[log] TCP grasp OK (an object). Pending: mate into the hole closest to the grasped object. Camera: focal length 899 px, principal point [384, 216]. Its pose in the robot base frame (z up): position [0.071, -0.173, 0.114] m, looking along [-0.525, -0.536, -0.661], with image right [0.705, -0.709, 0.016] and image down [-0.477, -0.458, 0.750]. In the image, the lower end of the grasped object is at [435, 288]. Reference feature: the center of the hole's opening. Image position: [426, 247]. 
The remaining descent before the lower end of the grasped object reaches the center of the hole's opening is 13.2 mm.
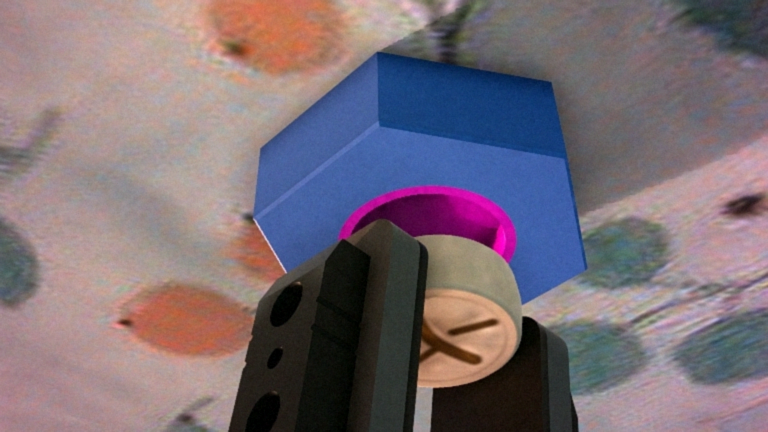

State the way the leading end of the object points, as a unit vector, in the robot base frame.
[-0.04, -0.07, -1.00]

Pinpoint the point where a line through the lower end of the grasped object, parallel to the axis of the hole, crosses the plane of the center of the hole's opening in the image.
[430, 222]

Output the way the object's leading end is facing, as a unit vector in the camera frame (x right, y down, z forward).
[0.00, -0.70, 0.71]

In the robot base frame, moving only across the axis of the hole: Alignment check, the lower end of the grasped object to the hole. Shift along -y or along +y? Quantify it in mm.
-y, 4 mm

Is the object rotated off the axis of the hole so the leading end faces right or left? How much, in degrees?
right, 1°

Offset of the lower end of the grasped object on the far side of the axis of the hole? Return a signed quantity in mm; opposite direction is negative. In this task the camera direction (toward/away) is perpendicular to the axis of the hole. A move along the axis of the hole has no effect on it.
-6

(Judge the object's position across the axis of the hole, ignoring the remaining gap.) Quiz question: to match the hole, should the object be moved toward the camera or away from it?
Away from it

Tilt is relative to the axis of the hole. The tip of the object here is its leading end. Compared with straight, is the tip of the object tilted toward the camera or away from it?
The tip is tilted 4° away from the camera.

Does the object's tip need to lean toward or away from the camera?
It needs to lean toward the camera.

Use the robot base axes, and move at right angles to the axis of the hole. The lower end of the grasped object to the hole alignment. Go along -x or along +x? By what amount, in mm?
-x, 5 mm

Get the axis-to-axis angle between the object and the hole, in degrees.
4°
